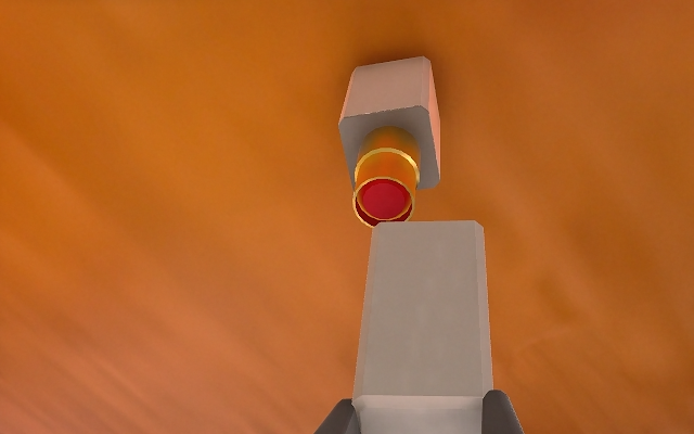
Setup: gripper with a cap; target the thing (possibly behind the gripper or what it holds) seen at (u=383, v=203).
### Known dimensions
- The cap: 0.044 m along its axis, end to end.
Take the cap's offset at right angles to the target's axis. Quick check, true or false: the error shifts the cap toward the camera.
False
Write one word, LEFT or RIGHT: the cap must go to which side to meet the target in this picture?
LEFT
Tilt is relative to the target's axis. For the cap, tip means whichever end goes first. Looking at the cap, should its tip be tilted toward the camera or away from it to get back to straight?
away
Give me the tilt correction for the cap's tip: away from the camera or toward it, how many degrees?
Away from the camera, 6°
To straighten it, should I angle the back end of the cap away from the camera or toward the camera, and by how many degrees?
Toward the camera, 6 degrees
